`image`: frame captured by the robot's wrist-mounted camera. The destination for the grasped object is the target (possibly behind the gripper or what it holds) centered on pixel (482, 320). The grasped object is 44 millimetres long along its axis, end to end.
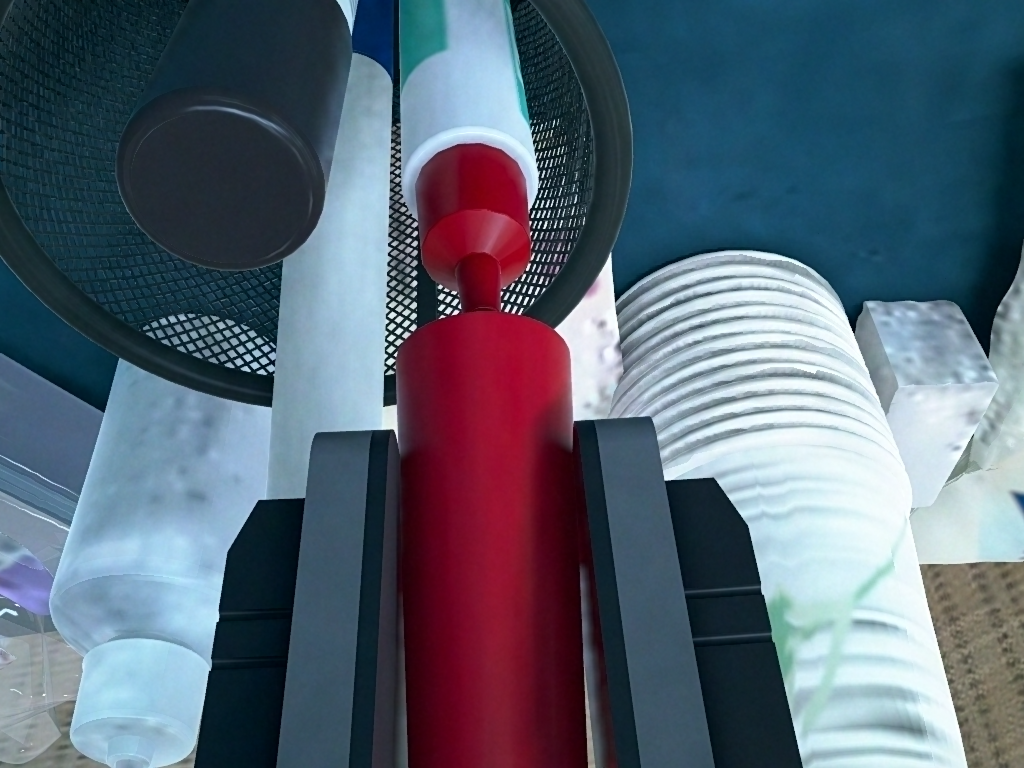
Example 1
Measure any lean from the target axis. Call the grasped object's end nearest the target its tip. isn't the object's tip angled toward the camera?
yes

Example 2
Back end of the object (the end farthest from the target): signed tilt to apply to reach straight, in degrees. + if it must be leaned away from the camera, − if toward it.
-12°
